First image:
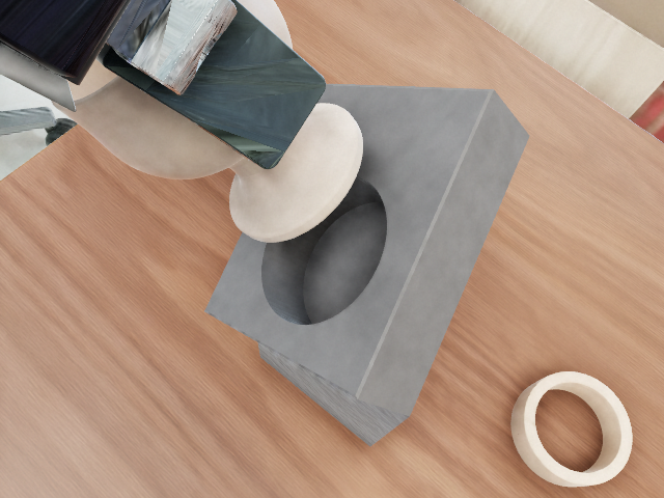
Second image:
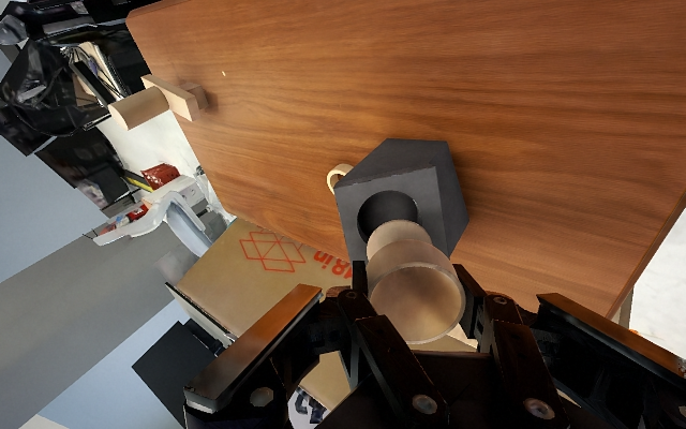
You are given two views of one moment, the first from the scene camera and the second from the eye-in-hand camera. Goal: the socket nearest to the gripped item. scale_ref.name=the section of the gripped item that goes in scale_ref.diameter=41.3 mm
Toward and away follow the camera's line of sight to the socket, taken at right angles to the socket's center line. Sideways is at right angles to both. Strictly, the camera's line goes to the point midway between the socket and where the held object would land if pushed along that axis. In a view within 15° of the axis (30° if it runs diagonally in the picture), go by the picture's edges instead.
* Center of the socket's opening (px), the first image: [319, 246]
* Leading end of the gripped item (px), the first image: [298, 176]
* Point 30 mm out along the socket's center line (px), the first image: [241, 200]
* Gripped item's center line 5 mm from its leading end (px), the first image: [287, 165]
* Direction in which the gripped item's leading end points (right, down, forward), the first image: [0.56, 0.47, 0.68]
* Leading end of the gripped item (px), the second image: [398, 248]
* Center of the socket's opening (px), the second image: [389, 222]
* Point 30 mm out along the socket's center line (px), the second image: [393, 236]
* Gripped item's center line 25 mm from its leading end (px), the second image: [404, 268]
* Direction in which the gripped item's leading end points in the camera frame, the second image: [0.05, -0.36, 0.93]
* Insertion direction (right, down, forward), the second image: [0.06, -0.24, 0.97]
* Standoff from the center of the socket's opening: 15.5 mm
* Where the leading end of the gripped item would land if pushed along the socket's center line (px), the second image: [396, 240]
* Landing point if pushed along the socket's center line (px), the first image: [334, 200]

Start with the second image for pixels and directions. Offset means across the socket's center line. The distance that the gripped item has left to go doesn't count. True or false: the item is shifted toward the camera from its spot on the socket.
False

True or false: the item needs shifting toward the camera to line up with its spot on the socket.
True

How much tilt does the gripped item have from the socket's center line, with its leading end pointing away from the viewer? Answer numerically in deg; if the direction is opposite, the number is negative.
-6.8

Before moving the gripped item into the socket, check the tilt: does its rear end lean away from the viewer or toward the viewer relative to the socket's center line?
Away
